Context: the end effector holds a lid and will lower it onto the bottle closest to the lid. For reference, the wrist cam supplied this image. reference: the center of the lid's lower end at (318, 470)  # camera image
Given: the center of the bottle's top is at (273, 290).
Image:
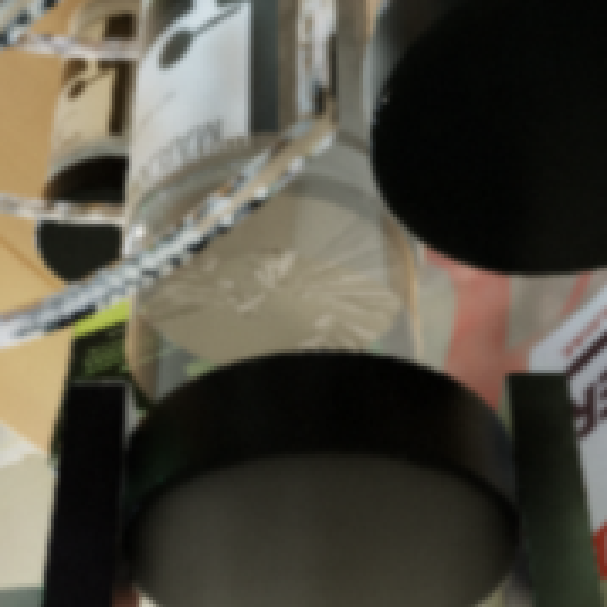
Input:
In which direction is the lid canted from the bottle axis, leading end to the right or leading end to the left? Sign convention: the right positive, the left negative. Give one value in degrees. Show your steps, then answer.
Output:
Leading end at (318, 470)
10 mm back along its center line: (320, 544)
If it were straight, that would be at (320, 544)
The difference has a component of 0.3 px to the left
At about 8.89 px/mm, that's 0.3 / 8.89 = 0.0 mm
Its back end leans asin(0.0 / 10) = 0° that way
=> 0

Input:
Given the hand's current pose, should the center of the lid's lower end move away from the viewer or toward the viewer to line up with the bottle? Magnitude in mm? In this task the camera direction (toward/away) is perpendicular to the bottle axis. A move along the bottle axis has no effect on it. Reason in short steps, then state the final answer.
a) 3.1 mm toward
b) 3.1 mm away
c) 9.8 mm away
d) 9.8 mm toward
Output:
Leading end at (318, 470), bottle at (273, 290)
Gap along the axis ≈ 36.7 mm
Pushed straight on, it lands at (311, 241)
Its miss has a component of 48.9 px toward the viewer
Scale that way ≈ 4.98 px/mm
Offset = 48.9 / 4.98 = 9.8 mm
=> c

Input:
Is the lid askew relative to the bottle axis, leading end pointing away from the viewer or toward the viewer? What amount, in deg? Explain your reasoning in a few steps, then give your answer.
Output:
If it were straight, the lid would be seen about 56° from end-on
It's seen about 56° from end-on
Its back end leans 56 - 56 = 0°
=> 0°
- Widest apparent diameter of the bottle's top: 265 px
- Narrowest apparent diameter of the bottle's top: 177 px
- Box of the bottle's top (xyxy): [141, 195, 406, 372]
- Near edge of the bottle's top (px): (270, 194)
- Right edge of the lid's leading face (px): (511, 467)
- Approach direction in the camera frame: [-0.01, -0.81, 0.59]
